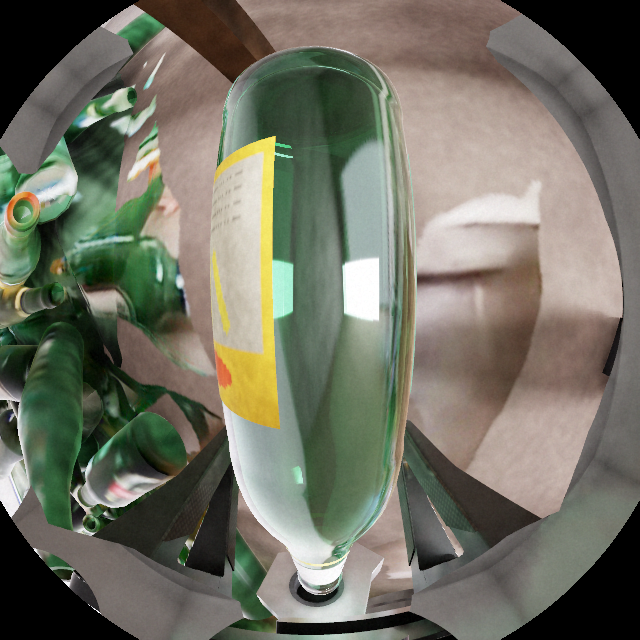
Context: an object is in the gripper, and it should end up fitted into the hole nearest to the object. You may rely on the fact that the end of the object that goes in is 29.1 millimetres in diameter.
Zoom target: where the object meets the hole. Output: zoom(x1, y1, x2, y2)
zoom(270, 510, 380, 620)
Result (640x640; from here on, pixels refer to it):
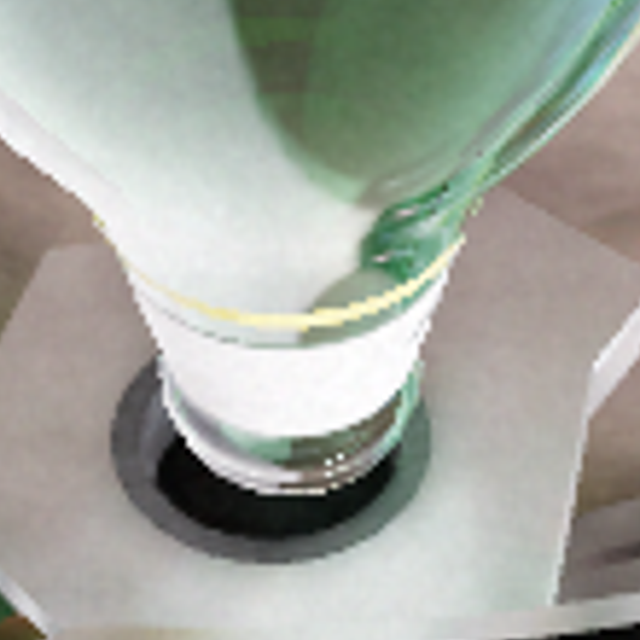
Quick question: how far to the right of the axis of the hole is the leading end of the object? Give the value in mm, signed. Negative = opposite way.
3
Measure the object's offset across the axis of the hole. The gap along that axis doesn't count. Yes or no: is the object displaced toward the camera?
No
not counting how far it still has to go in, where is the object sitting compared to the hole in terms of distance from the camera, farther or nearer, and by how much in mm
farther, 4 mm
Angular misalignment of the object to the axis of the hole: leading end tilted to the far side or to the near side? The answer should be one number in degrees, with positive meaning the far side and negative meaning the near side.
0
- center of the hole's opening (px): (270, 437)
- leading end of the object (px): (292, 411)
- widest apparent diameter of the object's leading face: 219 px
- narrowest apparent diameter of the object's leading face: 166 px
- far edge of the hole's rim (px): (267, 340)
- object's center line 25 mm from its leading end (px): (289, 333)
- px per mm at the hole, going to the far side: 6.5
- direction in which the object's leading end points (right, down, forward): [0.01, 0.99, 0.13]
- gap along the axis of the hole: 1 mm
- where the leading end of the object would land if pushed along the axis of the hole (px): (292, 413)
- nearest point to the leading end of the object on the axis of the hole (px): (270, 435)
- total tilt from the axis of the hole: 0°
